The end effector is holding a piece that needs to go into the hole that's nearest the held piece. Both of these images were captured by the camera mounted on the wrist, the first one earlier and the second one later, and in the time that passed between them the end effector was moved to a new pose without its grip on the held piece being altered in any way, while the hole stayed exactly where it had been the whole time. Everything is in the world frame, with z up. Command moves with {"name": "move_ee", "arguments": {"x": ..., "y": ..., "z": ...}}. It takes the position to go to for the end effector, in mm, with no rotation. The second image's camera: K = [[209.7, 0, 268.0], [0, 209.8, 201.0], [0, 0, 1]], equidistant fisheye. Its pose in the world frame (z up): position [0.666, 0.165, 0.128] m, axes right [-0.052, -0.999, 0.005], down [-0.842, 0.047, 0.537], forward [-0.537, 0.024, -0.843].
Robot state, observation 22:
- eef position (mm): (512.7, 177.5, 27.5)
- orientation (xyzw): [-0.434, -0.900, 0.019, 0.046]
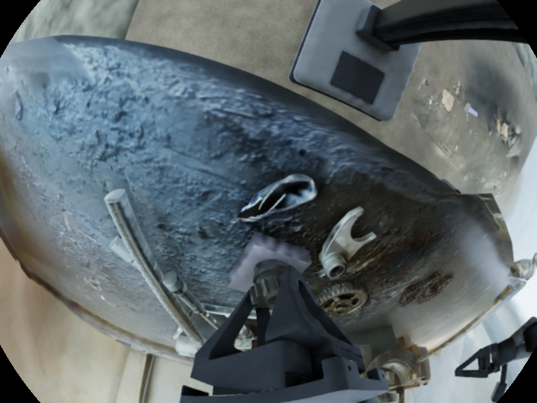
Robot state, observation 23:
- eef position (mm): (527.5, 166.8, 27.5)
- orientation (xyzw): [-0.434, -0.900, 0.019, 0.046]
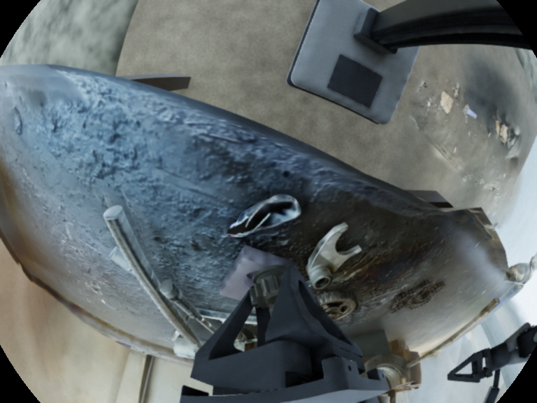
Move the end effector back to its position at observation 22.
{"name": "move_ee", "arguments": {"x": 512.7, "y": 177.5, "z": 27.5}}

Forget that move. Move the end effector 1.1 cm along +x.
{"name": "move_ee", "arguments": {"x": 538.5, "y": 166.8, "z": 27.5}}
